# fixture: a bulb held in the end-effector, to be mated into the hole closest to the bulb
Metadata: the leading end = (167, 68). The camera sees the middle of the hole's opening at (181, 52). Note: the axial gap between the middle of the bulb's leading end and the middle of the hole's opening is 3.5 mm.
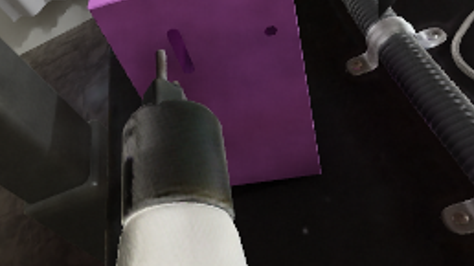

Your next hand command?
Swing the bulb's rear end 5° left and 2° to the near side, pivoting on its leading end. Move the bulb 4.9 mm right and 5.3 mm to the near side. Then guide it straight in.
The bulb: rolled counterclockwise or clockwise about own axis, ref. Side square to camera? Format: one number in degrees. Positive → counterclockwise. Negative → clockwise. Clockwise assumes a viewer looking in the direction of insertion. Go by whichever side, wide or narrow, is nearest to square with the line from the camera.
15
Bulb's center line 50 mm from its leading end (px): (176, 184)
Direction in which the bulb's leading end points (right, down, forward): [-0.03, -0.79, 0.61]
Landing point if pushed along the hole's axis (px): (168, 62)
